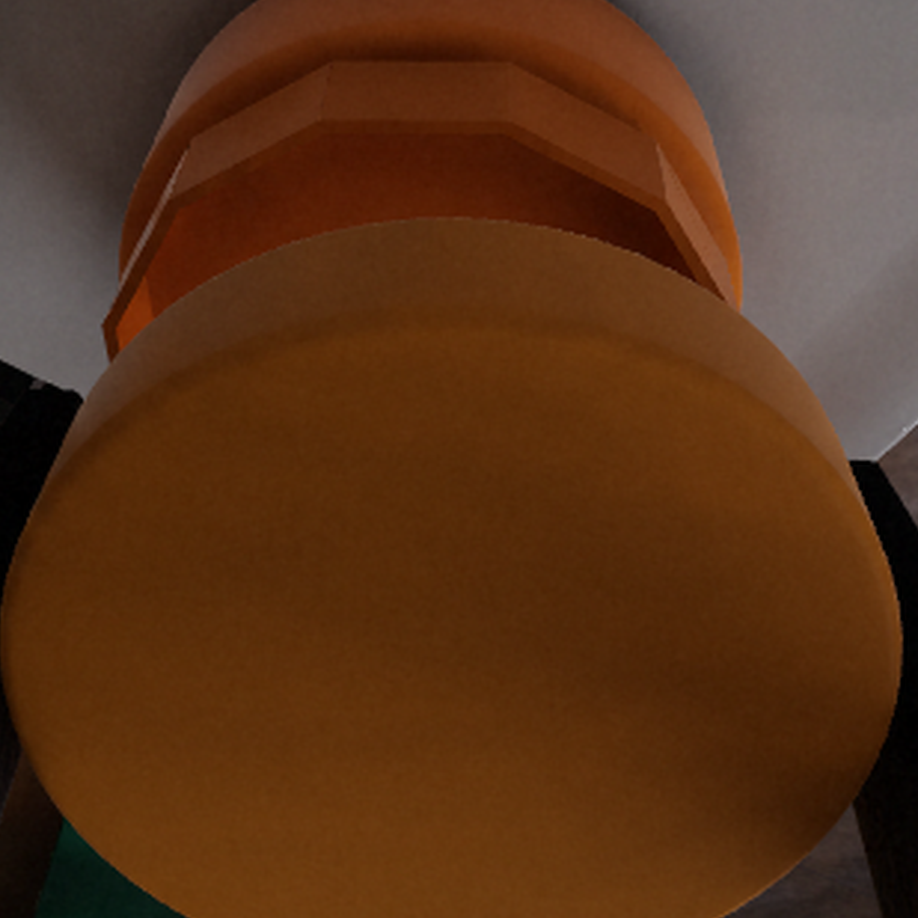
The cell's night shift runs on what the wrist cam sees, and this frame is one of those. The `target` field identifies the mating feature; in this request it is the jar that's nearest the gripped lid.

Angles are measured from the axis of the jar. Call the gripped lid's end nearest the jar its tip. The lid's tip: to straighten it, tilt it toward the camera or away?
Toward, by 6.3°.
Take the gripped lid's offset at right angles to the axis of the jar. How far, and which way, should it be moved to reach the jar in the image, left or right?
4.2 mm left
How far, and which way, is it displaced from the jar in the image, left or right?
4.2 mm right
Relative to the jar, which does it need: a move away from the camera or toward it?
toward
